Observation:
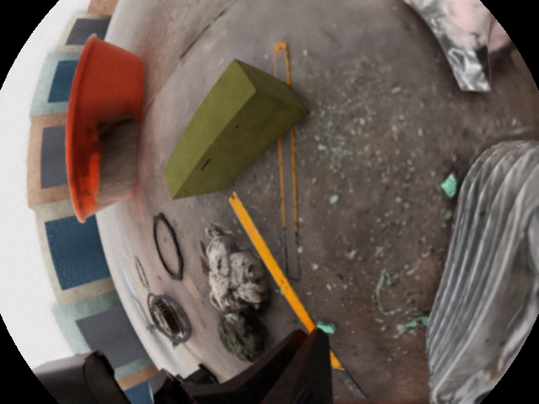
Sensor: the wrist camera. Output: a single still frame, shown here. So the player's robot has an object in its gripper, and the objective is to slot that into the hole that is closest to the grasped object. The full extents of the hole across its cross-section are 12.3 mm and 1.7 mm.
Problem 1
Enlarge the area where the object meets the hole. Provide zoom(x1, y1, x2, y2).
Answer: zoom(150, 120, 300, 270)
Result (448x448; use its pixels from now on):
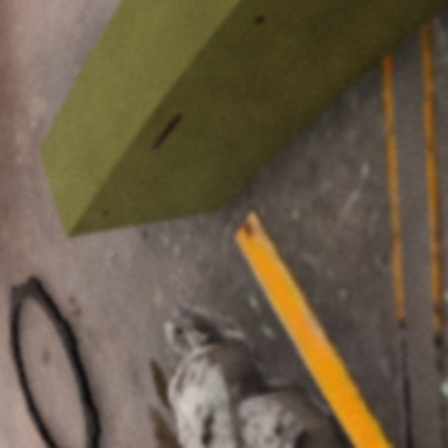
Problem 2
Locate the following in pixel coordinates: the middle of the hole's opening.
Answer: (166, 132)
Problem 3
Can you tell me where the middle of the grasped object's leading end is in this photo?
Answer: (244, 223)
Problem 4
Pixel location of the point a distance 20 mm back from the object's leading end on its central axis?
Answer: (295, 311)
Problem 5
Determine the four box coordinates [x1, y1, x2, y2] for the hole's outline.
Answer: [152, 115, 181, 148]
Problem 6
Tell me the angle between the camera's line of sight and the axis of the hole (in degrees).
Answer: 63
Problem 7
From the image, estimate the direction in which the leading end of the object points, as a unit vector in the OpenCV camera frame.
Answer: [-0.51, -0.85, 0.16]
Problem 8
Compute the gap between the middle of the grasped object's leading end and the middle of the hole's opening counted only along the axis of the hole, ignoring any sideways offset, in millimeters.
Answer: 25
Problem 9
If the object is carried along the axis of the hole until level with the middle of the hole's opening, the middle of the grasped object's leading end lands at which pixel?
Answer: (199, 117)
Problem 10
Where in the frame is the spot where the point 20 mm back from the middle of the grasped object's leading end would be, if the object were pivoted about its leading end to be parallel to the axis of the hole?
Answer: (287, 316)
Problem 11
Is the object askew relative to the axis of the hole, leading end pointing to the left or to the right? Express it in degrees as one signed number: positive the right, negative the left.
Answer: -5
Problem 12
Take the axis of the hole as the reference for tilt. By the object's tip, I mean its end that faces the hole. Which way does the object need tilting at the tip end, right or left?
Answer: Right
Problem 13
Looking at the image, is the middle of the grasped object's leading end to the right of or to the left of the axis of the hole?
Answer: Right
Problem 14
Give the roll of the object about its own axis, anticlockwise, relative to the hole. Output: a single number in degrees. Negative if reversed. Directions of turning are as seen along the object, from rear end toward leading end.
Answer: 13
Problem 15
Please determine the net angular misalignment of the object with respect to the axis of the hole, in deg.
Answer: 5
